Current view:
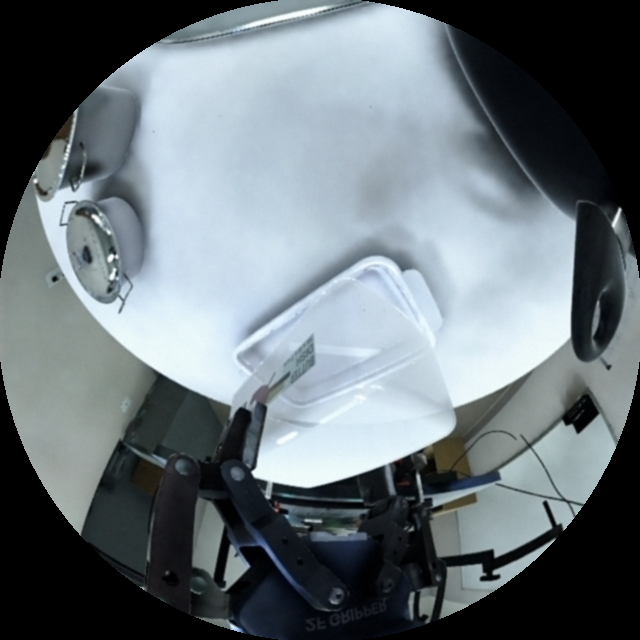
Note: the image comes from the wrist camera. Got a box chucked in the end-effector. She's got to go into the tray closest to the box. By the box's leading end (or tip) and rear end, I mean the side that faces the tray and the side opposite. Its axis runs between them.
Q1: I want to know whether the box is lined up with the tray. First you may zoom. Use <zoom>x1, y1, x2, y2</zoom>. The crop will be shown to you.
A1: <zoom>190, 170, 510, 490</zoom>
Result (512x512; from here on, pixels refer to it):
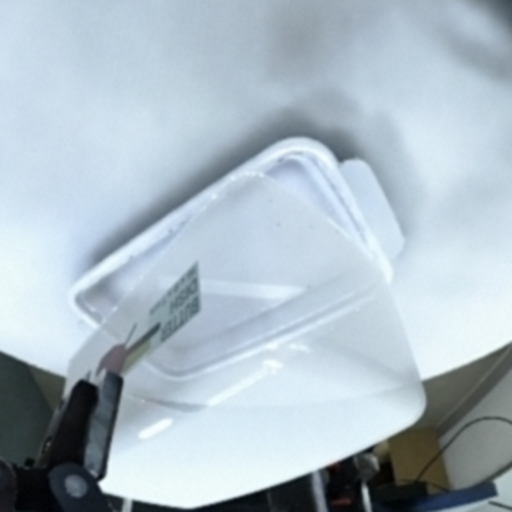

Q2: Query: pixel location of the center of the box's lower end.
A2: x=210, y=335

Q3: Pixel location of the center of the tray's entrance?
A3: x=222, y=297

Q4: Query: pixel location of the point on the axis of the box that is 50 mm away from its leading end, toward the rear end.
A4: x=212, y=439

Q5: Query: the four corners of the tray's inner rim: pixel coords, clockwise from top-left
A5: x=65, y=300, x=309, y=140, x=392, y=284, x=172, y=381

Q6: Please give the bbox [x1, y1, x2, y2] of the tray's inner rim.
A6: [65, 140, 392, 381]

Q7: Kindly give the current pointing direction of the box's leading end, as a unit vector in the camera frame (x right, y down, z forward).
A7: [-0.01, -0.58, 0.81]

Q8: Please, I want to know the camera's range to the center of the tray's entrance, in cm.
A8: 17.7 cm

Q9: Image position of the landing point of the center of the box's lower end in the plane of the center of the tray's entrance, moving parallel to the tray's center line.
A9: x=213, y=297

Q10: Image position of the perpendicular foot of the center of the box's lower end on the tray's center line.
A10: x=220, y=335

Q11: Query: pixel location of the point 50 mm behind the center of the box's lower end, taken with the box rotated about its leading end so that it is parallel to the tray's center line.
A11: x=202, y=438

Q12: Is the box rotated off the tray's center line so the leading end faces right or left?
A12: left

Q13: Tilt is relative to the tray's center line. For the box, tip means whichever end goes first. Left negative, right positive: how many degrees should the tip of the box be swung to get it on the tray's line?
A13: 4°

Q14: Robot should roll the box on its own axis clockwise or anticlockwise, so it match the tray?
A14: clockwise

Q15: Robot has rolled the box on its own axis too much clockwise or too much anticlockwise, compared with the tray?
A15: anticlockwise

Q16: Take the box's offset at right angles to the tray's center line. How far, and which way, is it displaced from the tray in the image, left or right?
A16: 4.4 mm left

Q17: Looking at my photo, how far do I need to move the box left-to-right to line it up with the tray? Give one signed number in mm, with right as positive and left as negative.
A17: +4.4 mm
